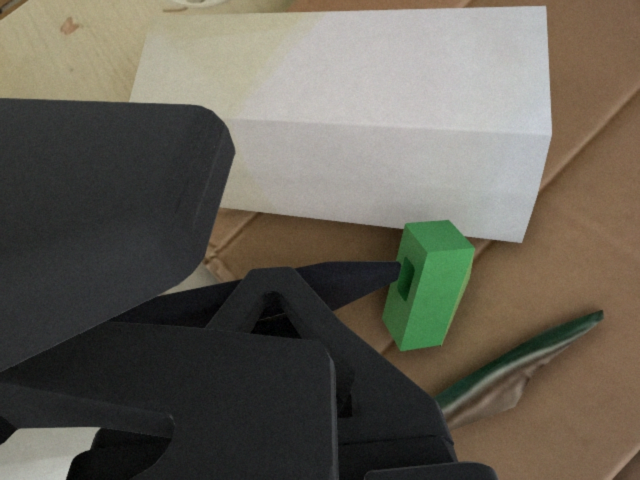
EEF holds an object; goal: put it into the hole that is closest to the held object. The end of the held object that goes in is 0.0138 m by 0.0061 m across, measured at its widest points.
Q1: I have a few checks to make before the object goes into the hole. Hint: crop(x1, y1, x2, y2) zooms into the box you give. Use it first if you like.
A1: crop(300, 190, 440, 330)
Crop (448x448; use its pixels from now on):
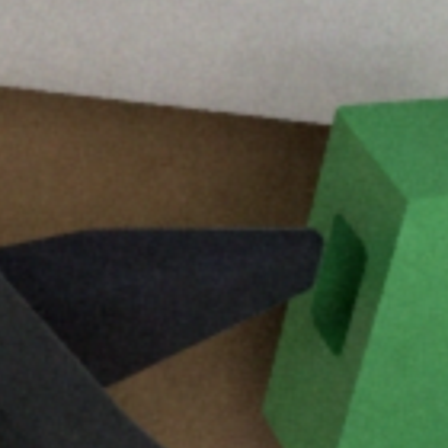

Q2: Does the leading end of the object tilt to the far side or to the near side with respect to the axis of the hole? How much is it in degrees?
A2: Near side, 4°

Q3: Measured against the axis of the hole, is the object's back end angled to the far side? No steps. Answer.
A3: Yes

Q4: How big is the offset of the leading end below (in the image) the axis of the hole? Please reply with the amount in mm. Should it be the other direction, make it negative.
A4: -4

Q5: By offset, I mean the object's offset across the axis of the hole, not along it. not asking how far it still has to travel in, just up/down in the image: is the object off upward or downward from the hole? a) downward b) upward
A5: b

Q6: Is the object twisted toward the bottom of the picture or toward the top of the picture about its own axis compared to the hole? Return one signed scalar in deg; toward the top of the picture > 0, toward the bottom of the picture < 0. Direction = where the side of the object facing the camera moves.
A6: -9

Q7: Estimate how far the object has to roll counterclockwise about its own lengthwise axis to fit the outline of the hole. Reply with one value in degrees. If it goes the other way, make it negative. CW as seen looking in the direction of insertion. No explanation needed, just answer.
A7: 9

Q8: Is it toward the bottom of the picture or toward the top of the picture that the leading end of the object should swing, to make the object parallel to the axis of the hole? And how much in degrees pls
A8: Down, 7°

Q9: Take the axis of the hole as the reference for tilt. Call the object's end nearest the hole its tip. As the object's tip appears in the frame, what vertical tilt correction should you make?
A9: Tip tilted down
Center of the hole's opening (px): x=337, y=286
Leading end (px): x=318, y=256
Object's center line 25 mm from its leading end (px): x=109, y=307
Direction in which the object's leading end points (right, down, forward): [0.95, -0.21, 0.25]
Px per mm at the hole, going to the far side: 4.0
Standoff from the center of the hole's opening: 3 mm
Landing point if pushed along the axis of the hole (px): x=340, y=254
